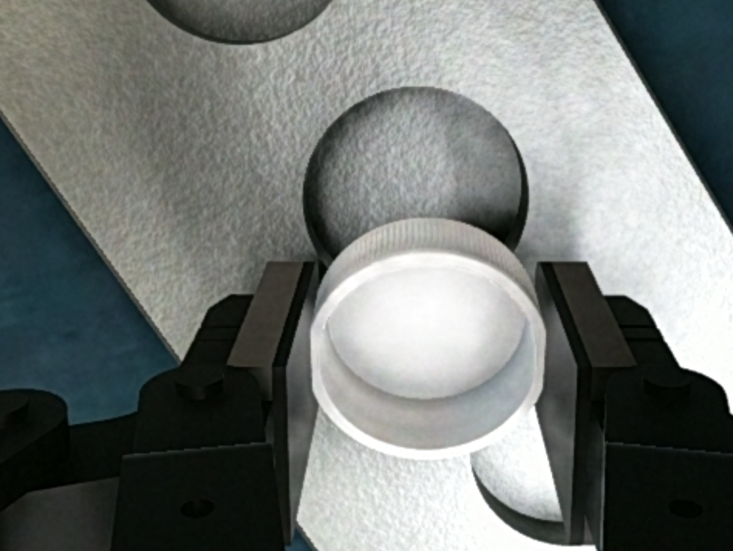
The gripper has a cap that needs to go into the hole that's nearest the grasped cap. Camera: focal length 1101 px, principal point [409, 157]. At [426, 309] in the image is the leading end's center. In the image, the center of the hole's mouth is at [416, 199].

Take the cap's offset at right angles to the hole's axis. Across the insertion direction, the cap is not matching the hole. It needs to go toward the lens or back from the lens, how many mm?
Toward the lens, 15.0 mm.
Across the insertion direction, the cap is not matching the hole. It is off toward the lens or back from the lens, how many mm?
Back from the lens, 15.0 mm.
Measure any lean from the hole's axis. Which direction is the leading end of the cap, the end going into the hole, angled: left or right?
right
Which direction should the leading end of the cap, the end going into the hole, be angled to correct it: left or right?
left
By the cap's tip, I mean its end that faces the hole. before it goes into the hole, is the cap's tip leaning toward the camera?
yes
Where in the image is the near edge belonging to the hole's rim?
[390, 89]
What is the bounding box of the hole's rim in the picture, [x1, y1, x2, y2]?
[302, 86, 529, 308]
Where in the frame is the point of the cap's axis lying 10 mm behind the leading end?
[427, 347]
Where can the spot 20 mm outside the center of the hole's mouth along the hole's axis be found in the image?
[425, 233]
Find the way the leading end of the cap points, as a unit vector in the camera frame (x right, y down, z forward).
[0.00, -0.39, 0.92]
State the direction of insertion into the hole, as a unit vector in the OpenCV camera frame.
[-0.05, -0.18, 0.98]
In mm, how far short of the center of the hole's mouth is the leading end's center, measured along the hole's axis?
Hard to tell from nearly end-on: about 0 to 10 mm. A look from the side would settle it.
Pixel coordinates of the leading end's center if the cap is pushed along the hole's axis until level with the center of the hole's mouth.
[423, 299]
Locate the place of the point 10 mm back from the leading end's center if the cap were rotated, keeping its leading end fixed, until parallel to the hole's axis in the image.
[431, 333]
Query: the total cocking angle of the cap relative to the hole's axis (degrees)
13°
